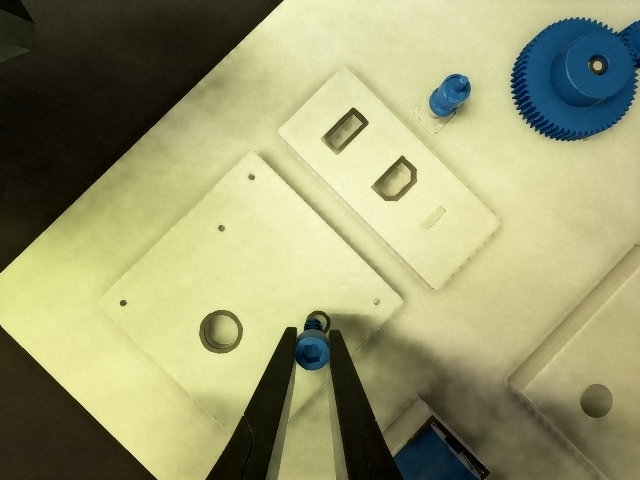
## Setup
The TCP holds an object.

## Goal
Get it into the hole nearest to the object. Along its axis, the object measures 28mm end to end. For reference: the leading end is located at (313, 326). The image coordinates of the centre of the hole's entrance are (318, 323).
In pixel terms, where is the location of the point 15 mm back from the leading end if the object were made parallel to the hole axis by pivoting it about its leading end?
(313, 336)
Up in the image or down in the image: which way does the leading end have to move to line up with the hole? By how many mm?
2.8 mm down
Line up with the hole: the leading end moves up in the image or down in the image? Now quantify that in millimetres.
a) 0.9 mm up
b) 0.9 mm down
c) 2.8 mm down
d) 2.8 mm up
c
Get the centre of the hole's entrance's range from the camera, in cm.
16.4 cm
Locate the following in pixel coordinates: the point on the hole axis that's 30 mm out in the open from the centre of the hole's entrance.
(319, 341)
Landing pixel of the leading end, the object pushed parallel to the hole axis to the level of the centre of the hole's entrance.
(312, 317)
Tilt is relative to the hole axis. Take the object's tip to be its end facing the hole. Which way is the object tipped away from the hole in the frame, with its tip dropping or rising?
rising
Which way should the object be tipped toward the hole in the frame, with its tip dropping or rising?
dropping
